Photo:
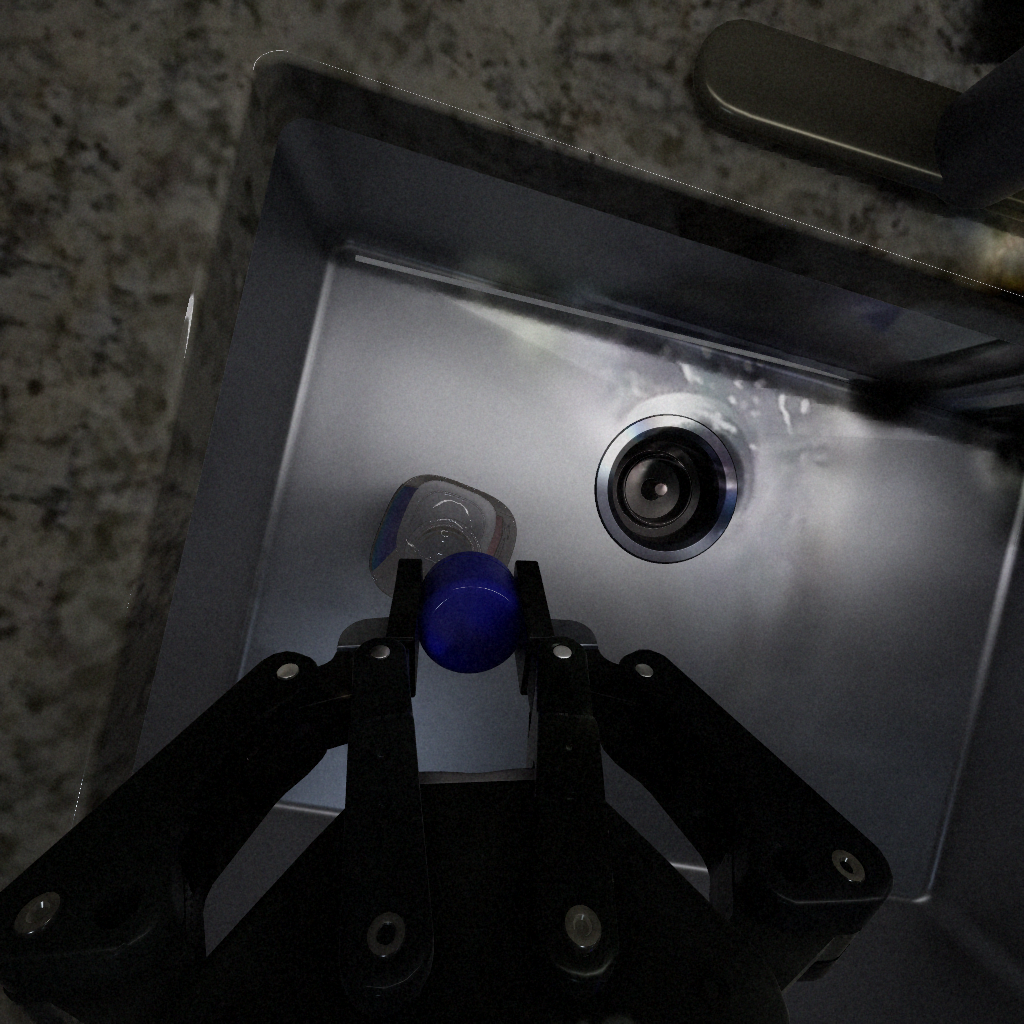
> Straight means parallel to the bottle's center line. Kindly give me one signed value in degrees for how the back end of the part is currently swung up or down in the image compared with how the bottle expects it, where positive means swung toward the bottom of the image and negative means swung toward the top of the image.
+15.1°

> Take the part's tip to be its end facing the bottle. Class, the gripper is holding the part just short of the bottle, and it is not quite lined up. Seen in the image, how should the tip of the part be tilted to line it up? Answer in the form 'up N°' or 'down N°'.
down 15.1°

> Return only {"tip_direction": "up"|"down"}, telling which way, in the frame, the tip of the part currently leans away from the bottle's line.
{"tip_direction": "up"}

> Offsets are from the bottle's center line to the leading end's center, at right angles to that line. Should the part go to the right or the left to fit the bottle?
It should go to the left.

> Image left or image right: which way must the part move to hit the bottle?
Image left

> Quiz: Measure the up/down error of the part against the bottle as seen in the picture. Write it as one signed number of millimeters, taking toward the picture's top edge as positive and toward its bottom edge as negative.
-6.5 mm

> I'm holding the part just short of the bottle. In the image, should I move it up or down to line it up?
up

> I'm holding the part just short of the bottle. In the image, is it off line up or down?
down
